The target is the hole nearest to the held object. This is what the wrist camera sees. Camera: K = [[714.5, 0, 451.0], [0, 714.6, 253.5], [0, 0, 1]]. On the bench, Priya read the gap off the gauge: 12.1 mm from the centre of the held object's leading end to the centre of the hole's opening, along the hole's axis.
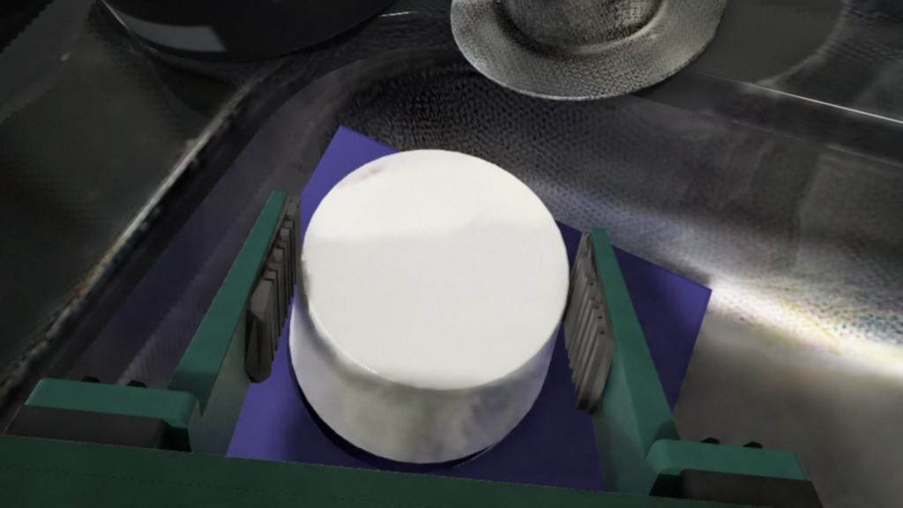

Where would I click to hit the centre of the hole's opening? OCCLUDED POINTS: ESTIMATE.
(417, 339)

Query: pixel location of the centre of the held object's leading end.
(422, 331)

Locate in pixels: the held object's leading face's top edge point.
(422, 218)

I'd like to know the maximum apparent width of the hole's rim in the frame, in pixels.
257

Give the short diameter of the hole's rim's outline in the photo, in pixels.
252

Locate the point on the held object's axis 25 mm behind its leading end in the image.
(429, 298)

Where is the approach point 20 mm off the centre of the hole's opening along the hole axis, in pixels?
(420, 326)

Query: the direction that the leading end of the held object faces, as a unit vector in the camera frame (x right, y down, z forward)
[-0.12, 0.46, 0.88]

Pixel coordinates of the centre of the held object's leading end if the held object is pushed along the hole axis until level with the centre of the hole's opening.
(420, 338)

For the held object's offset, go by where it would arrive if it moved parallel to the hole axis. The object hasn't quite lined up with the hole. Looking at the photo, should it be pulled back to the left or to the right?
It should be pulled back to the left.

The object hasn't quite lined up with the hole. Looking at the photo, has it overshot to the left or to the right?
It has overshot to the right.

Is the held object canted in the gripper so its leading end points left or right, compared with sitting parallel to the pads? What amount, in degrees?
1 deg left

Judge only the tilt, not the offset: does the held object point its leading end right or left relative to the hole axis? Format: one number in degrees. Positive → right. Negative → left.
-1

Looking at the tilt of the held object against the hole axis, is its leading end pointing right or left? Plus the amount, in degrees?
1 deg left

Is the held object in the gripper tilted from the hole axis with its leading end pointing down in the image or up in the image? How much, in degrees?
10 deg down

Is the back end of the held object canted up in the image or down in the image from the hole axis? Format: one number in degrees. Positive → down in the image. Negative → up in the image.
-10

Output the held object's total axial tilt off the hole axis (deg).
10
